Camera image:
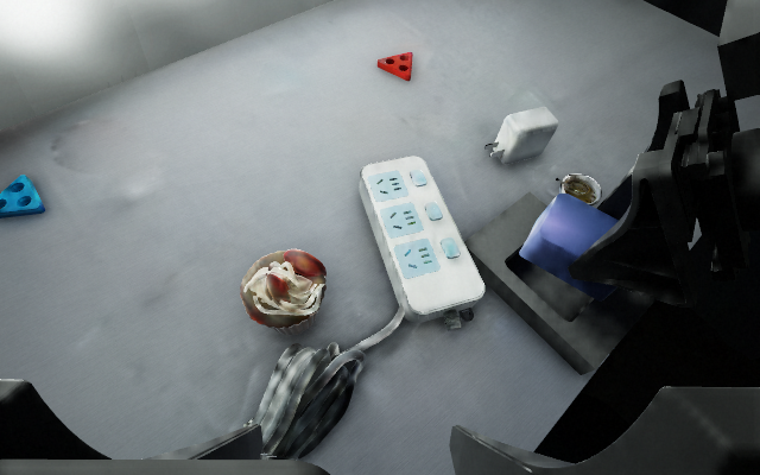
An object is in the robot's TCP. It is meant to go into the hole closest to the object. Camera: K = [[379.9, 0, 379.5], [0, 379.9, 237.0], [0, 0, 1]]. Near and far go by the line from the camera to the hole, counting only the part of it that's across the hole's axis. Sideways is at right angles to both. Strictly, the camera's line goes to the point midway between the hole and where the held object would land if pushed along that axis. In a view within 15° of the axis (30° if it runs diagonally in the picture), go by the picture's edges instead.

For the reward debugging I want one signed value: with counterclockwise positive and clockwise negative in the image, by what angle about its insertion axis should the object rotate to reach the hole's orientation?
-16°

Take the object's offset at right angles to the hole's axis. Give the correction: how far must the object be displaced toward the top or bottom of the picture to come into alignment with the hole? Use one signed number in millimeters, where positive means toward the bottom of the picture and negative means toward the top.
+2 mm

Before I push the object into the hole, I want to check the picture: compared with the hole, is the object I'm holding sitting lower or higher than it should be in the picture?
higher

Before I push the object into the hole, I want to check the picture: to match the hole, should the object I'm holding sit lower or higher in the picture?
lower

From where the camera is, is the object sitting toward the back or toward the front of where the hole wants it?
back

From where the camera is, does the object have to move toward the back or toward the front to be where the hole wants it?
front

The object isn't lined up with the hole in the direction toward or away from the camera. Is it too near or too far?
Too far

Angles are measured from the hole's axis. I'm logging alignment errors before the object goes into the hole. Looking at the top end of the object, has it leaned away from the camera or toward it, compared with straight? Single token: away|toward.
away

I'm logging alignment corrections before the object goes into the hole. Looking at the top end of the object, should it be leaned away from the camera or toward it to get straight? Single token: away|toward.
toward

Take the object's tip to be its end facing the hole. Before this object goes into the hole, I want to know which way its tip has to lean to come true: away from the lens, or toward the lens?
Away from the lens
